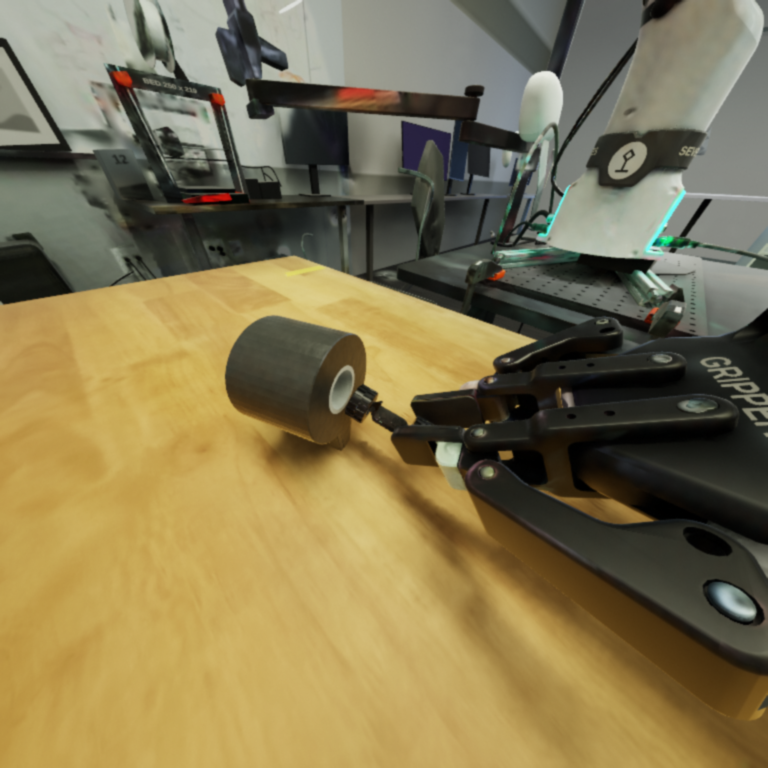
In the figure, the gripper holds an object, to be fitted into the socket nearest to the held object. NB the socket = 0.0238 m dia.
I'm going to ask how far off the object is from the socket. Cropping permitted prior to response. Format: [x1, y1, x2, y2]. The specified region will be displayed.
[310, 330, 420, 440]
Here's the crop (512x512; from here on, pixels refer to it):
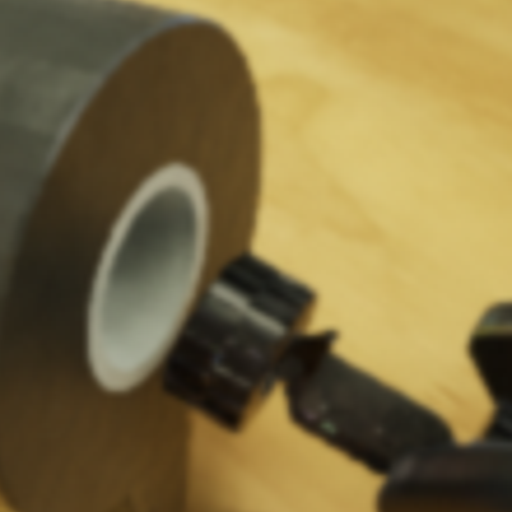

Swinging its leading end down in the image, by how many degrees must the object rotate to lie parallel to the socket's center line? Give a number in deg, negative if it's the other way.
12.2
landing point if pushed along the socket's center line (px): (162, 307)

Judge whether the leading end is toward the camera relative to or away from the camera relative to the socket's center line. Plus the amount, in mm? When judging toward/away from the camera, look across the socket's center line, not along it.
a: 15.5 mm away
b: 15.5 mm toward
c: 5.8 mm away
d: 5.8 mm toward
c
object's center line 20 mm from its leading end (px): (339, 398)
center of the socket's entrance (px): (152, 278)
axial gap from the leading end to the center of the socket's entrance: 6.0 mm
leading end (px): (203, 320)
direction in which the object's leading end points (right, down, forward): [-0.87, -0.49, 0.12]
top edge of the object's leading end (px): (244, 249)
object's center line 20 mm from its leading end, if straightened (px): (348, 366)

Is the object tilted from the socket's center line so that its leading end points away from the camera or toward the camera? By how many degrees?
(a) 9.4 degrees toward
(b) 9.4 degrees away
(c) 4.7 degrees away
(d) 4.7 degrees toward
a

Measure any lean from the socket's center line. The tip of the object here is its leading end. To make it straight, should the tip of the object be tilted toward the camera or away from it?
The tip should be tilted 9.4° away from the camera.

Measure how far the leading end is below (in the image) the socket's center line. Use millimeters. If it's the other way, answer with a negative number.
3.0

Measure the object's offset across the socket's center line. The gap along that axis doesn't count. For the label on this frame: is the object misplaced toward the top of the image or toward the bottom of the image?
Bottom
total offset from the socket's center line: 6.6 mm
